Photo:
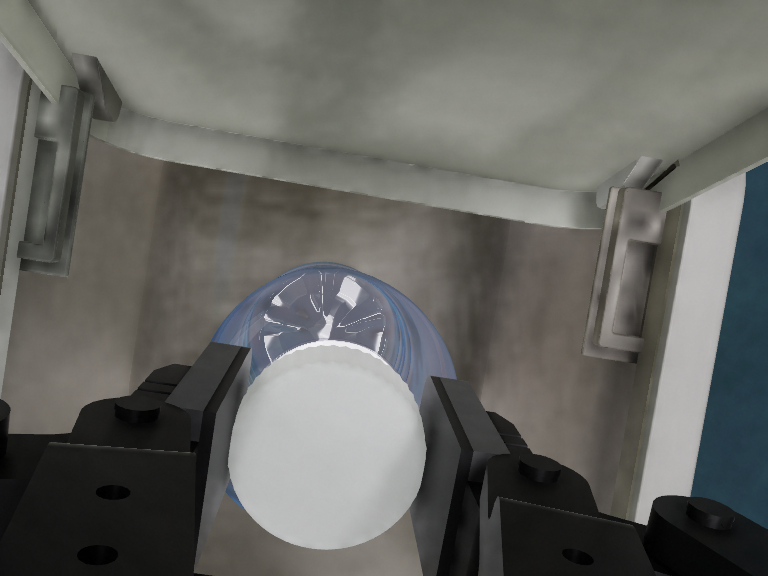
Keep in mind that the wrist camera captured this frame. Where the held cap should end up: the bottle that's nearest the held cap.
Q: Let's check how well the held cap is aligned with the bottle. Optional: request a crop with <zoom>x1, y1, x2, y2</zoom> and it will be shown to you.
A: <zoom>160, 210, 520, 570</zoom>
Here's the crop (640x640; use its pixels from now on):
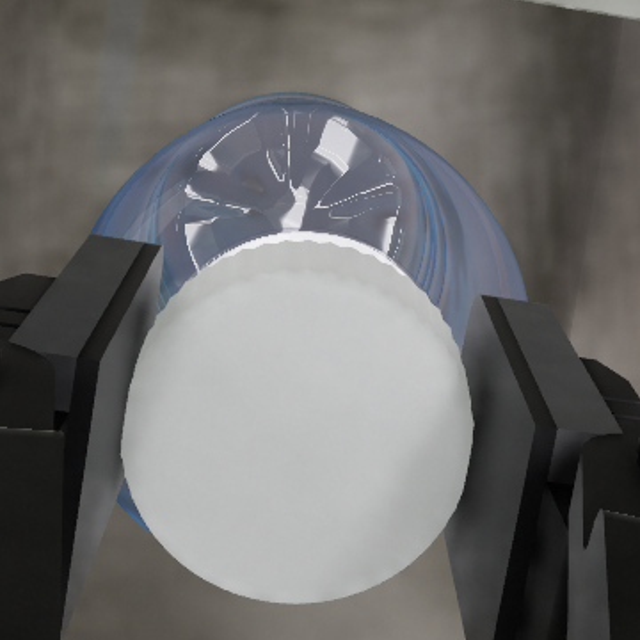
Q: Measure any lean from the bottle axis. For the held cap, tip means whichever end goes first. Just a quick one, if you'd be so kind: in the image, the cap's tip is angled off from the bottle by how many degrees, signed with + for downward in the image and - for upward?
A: -7.2°
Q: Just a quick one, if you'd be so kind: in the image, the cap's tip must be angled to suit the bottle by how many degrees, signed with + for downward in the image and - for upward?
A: +7.2°
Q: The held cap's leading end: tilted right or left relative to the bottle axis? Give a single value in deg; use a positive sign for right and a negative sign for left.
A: 2.2
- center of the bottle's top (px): (301, 380)
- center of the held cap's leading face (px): (300, 400)
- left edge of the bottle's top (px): (145, 383)
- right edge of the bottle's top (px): (454, 377)
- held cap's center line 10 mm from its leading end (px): (298, 441)
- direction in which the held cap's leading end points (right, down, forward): [-0.05, -0.18, 0.98]
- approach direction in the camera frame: [-0.09, -0.05, 0.99]
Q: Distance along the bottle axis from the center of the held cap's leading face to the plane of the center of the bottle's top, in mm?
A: Can't tell exactly when looking along the axis: about 0 to 11 mm. A side view would settle it.
